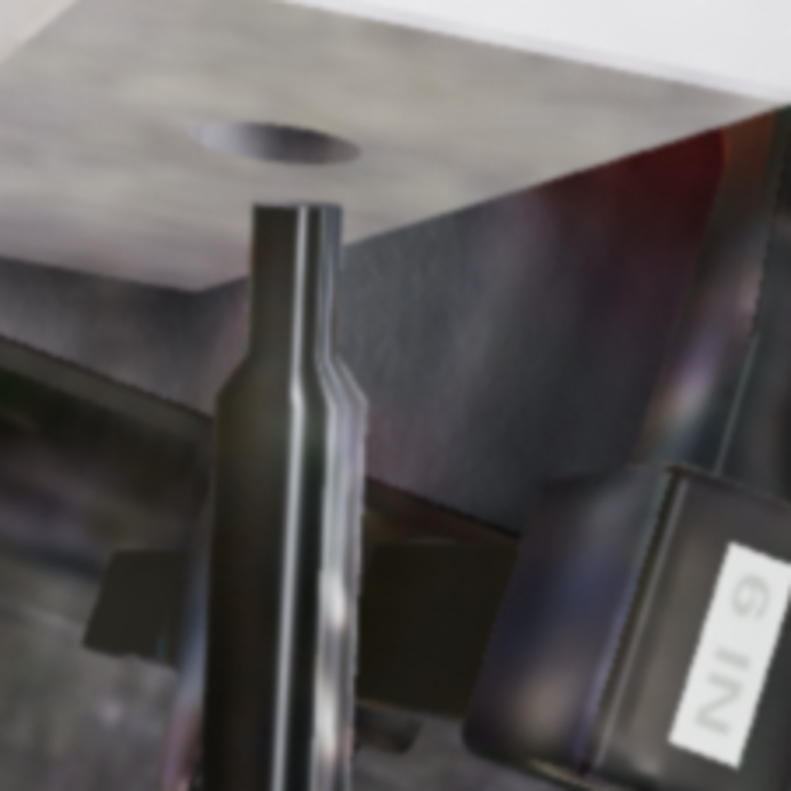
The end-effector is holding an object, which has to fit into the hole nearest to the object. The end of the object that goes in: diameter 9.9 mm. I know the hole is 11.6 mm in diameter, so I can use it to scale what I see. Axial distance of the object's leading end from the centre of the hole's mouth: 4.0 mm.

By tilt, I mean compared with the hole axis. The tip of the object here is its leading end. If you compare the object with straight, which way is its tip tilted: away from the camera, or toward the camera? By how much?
Toward the camera, 15.3 degrees
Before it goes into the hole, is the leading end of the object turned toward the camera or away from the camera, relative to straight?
toward
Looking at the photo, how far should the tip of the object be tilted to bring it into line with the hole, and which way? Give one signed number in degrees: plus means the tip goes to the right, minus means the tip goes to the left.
5.1°
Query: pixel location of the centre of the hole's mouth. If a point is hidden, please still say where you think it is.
(274, 143)
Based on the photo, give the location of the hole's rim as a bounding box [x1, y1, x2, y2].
[187, 121, 362, 164]
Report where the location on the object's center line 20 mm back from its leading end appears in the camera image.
(285, 499)
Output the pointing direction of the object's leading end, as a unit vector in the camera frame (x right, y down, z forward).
[0.02, -0.99, -0.10]
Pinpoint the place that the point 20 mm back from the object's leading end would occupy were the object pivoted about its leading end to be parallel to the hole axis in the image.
(258, 501)
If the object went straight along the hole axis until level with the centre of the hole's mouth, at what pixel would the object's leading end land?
(305, 145)
